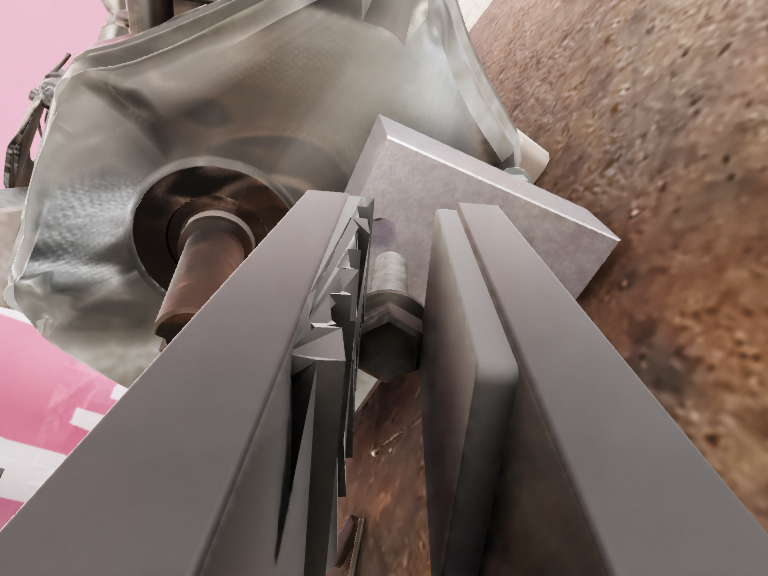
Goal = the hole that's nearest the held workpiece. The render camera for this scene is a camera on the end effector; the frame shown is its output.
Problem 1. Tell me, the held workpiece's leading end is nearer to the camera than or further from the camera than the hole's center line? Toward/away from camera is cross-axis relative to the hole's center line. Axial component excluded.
Nearer
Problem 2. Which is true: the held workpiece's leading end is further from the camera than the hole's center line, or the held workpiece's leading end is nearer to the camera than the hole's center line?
Nearer
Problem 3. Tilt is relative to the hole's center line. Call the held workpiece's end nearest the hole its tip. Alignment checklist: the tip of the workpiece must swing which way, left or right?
left
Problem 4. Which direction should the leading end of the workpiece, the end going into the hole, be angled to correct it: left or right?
left
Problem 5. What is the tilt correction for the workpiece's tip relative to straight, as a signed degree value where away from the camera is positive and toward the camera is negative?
-9°
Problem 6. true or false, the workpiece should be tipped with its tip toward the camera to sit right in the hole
true
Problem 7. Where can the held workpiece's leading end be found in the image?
(390, 267)
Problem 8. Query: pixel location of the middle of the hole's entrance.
(380, 234)
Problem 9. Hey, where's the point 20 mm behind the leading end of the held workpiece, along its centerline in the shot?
(388, 305)
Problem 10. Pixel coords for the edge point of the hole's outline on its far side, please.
(384, 249)
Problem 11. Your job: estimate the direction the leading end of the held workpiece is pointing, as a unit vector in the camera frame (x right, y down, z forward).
[0.02, -0.40, 0.92]
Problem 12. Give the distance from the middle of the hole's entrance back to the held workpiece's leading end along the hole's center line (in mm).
24.0 mm
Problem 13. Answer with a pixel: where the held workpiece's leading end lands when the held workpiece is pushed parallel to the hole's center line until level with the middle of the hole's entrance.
(380, 223)
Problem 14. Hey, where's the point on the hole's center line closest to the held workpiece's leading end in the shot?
(390, 279)
